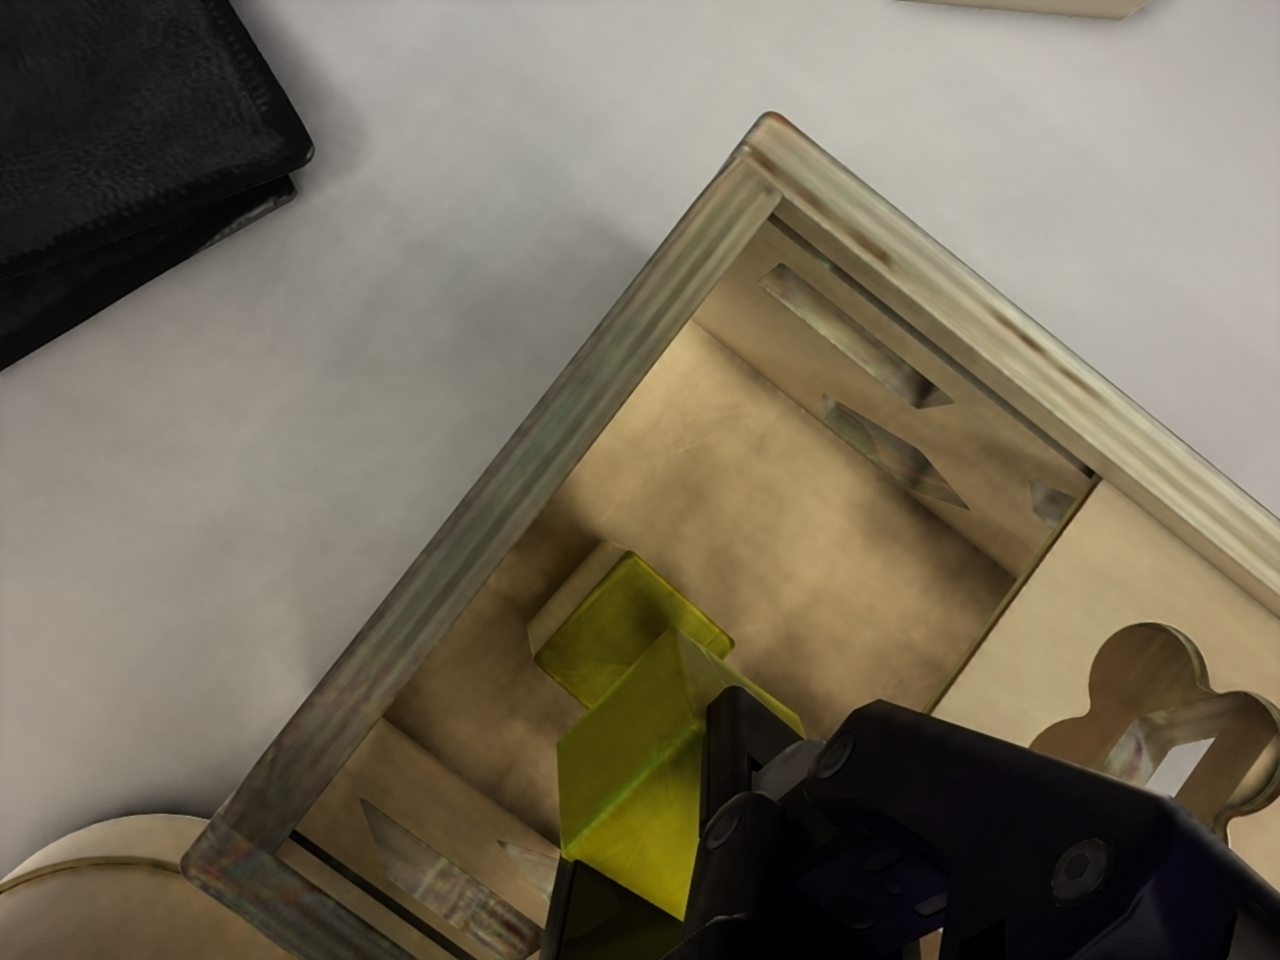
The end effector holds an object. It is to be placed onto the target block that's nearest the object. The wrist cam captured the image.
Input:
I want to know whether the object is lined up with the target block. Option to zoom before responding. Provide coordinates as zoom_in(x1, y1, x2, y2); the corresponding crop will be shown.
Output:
zoom_in(370, 440, 880, 950)
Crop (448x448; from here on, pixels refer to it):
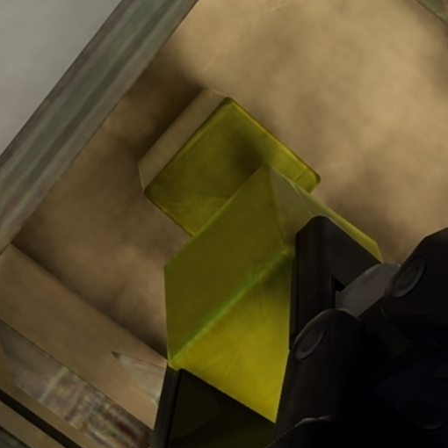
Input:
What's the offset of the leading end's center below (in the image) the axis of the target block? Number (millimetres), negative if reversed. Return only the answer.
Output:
8
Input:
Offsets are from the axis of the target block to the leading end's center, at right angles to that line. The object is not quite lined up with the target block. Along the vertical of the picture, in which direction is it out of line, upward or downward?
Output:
Downward
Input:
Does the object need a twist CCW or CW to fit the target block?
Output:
It needs a 3° twist CW.
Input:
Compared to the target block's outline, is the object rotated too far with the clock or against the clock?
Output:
against
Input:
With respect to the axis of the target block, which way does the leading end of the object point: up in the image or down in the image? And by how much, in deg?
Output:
25 degrees up
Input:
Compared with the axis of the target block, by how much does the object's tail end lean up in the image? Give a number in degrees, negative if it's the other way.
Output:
-25
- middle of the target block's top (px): [233, 186]
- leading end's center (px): [270, 254]
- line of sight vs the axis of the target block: 9 degrees
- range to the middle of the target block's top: 26.1 cm
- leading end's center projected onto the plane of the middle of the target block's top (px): [247, 221]
